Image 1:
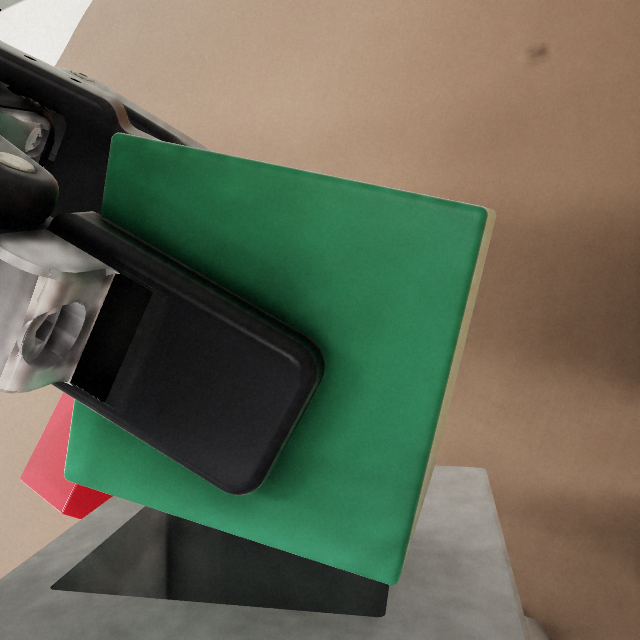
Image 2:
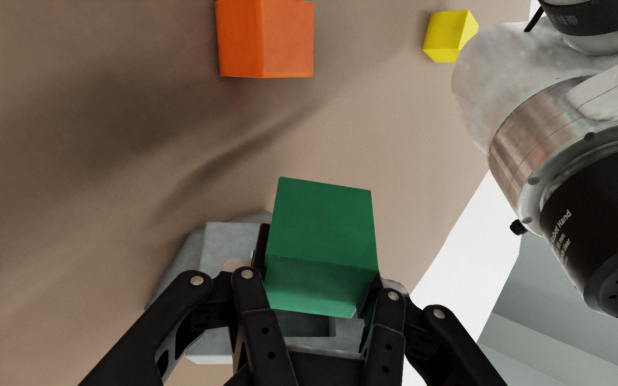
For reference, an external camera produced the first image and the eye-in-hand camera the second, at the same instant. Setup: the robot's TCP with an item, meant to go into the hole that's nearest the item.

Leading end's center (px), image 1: (275, 471)
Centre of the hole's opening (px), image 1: (252, 538)
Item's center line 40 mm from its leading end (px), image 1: (324, 230)
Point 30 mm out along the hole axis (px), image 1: (253, 371)
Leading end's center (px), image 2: (308, 272)
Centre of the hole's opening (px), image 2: (291, 291)
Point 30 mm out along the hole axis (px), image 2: (293, 273)
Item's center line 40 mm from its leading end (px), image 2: (321, 229)
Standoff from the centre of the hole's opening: 15.0 mm
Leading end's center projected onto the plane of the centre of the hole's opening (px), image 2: (306, 281)
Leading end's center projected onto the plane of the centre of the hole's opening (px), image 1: (274, 561)
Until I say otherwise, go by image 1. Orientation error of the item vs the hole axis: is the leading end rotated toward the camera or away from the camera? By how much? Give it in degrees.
Away, 7 degrees
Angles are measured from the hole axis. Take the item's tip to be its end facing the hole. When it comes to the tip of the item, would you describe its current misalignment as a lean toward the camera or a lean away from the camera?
Away
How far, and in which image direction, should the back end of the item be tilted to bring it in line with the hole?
10° to the left
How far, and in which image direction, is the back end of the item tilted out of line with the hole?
10° to the right
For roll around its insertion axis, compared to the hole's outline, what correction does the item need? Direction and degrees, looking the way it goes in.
Counterclockwise 5°
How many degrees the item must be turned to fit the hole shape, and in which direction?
5° counterclockwise
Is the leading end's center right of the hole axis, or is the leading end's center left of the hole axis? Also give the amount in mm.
Right, 3.9 mm
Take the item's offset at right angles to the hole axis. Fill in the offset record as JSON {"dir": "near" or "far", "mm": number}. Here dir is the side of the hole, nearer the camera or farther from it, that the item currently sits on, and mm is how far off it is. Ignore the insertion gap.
{"dir": "near", "mm": 10.2}
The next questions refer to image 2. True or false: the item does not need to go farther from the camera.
True
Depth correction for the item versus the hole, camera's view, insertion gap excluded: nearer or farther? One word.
nearer
